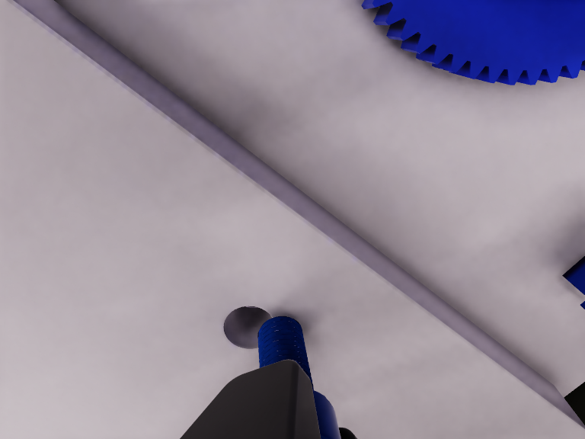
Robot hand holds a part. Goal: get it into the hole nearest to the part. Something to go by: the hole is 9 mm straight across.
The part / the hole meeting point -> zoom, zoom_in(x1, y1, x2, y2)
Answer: zoom_in(190, 229, 400, 439)
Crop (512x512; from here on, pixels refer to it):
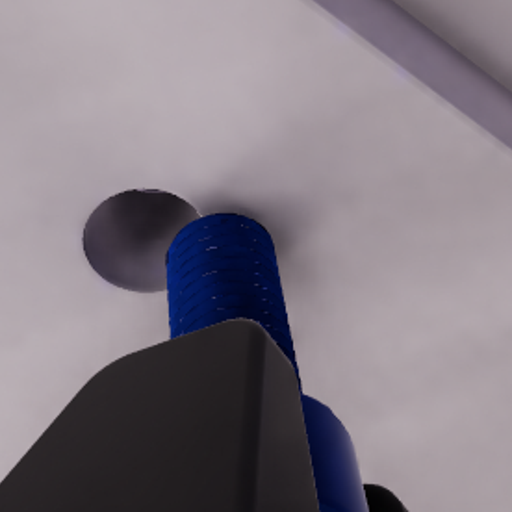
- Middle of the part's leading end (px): [220, 254]
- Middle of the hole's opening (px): [145, 243]
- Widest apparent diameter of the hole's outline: 122 px
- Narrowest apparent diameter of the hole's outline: 100 px
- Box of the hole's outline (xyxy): [84, 192, 206, 292]
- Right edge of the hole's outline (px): [207, 245]
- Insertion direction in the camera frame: [-0.03, -0.39, 0.92]
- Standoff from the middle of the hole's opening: 1.3 mm
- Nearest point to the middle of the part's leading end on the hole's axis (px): [144, 253]
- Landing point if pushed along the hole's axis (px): [220, 243]
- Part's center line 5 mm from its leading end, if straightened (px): [220, 298]
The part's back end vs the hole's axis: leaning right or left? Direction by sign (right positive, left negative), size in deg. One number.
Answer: 3.7
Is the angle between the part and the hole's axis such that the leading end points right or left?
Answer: Left
